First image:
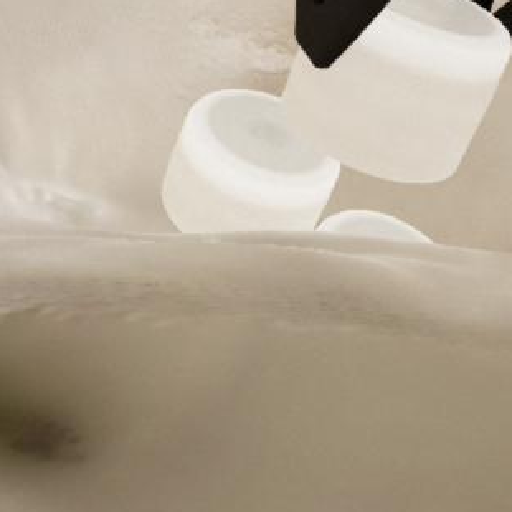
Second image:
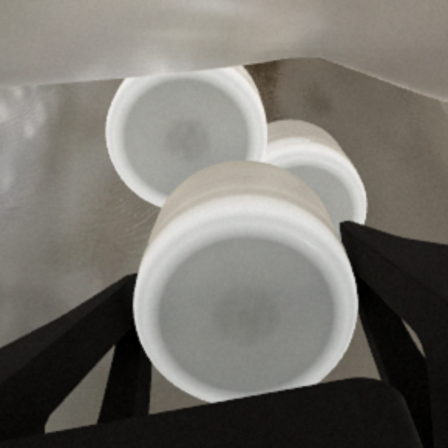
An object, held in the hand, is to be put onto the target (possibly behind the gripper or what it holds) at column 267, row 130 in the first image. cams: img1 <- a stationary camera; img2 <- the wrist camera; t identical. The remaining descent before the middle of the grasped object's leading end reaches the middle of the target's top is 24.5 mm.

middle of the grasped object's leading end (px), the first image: (370, 126)
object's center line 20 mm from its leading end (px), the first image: (395, 65)
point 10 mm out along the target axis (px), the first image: (278, 105)
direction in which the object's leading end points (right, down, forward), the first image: [-0.31, 0.85, 0.43]
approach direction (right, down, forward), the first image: [-0.35, 0.81, 0.48]
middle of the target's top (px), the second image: (185, 141)
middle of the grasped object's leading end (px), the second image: (243, 248)
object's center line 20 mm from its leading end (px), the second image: (244, 279)
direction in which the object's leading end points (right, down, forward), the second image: [-0.03, -0.29, 0.96]
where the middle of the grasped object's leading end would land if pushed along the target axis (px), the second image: (240, 214)
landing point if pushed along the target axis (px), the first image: (339, 189)
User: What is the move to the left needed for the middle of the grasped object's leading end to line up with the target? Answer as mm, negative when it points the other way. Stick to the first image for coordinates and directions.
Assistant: 28
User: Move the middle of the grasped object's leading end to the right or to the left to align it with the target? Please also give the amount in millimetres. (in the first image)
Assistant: 28 mm left
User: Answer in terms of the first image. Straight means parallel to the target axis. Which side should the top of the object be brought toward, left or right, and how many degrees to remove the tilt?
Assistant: Right, 3°
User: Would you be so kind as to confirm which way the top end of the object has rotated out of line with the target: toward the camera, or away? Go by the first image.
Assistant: Away
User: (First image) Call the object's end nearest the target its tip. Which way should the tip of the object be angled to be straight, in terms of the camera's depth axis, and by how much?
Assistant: Away from the camera, 3°
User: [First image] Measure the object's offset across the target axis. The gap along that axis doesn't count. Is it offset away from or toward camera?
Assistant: Toward
